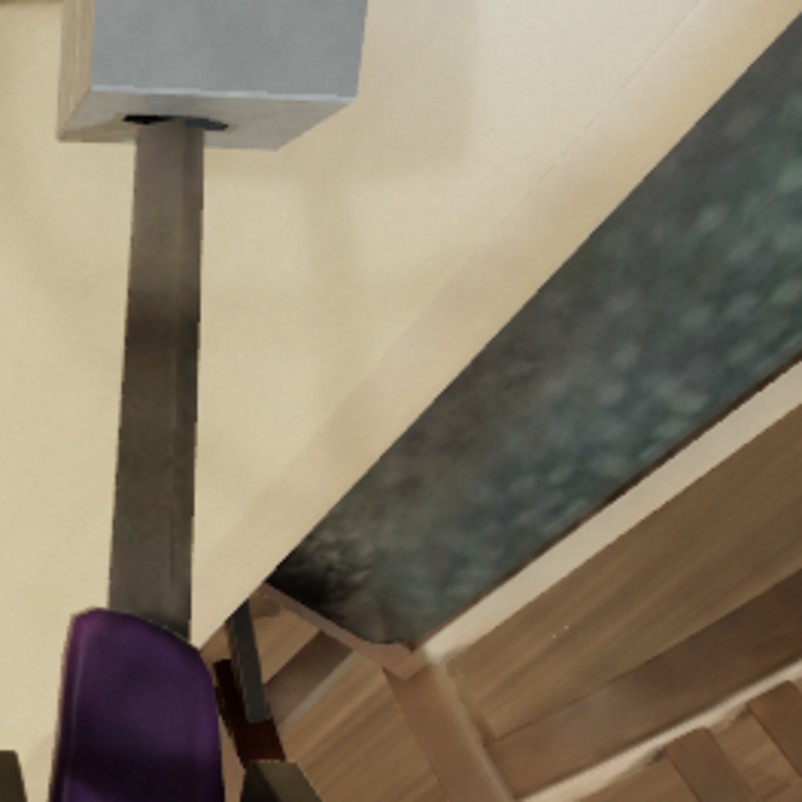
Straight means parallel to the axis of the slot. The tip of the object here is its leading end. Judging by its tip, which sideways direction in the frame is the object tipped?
Left

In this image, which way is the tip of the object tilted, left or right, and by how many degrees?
Left, 3 degrees

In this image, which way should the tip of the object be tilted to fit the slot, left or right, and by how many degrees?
Right, 3 degrees

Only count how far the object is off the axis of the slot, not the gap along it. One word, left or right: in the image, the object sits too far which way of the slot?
left

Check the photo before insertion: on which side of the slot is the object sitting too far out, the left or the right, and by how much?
The left, 1 mm

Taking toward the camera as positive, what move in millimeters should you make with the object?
-4 mm

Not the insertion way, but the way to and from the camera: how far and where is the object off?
4 mm too close to the camera

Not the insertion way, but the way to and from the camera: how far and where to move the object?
4 mm farther from the camera

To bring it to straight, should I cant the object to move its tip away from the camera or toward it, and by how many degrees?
Tip toward the camera, 5°
